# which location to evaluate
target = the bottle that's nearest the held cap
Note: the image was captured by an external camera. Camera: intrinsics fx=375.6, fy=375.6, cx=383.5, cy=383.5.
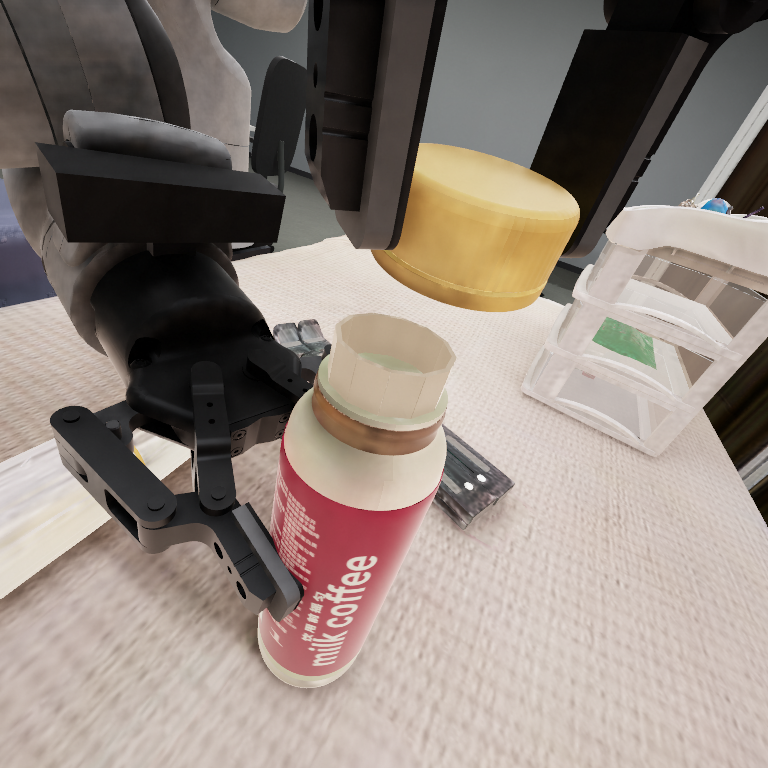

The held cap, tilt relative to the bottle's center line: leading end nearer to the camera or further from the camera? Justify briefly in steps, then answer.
If it were straight, the held cap would be seen about 77° from end-on
It's seen about 66° from end-on
Its back end leans 77 - 66 = 11° nearer to the camera, so its leading end points further from the camera
Final answer: further
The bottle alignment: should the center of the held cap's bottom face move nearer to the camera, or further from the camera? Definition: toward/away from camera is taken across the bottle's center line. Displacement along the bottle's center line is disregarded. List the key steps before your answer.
Leading end at (455, 260), bottle at (397, 340)
Gap along the axis ≈ 25.3 mm
Pushed straight on, it lands at (422, 354)
Its miss has a component of 5.3 px nearer to the camera
Scale that way ≈ 1.67 px/mm
Offset = 5.3 / 1.67 = 3.2 mm
Final answer: further
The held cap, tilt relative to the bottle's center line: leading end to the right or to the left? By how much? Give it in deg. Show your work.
Leading end at (455, 260)
10 mm back along its center line: (471, 217)
If it were straight, that would be at (471, 215)
The difference has a component of 0.2 px to the left
At about 4.74 px/mm, that's 0.2 / 4.74 = 0.0 mm
Its back end leans asin(0.0 / 10) = 0° that way
Final answer: 0°
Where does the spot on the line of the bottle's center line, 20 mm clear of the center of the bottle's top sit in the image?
(418, 269)
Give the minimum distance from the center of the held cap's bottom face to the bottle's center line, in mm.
8.2 mm
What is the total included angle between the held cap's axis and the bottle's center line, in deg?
11°
